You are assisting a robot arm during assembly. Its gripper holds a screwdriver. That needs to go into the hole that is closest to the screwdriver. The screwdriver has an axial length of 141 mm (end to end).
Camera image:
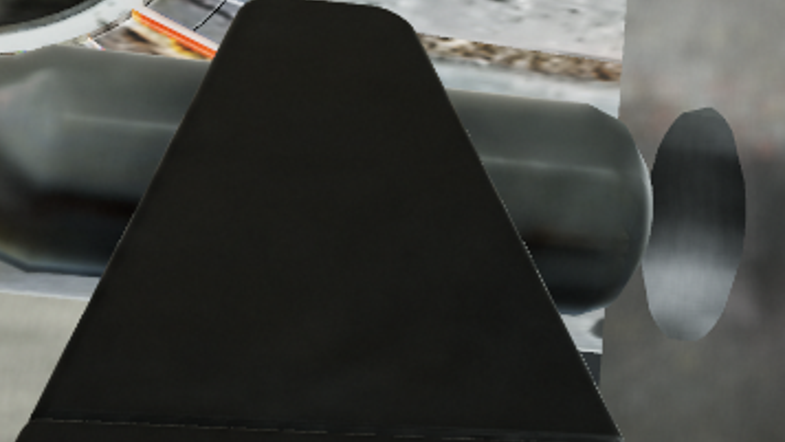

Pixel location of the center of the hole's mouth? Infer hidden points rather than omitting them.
(689, 223)

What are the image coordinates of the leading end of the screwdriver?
(628, 218)

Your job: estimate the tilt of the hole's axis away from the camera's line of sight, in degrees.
64°

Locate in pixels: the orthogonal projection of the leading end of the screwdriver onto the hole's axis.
(651, 218)

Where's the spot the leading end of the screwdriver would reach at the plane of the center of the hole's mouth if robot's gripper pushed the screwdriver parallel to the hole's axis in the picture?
(664, 223)

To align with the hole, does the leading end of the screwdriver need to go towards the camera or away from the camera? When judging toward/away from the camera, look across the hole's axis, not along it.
towards

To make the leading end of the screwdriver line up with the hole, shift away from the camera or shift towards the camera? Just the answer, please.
towards

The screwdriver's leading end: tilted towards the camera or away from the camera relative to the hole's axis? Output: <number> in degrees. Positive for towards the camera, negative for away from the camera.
2

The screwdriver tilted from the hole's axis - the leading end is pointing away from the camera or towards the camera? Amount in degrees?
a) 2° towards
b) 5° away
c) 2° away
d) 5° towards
a
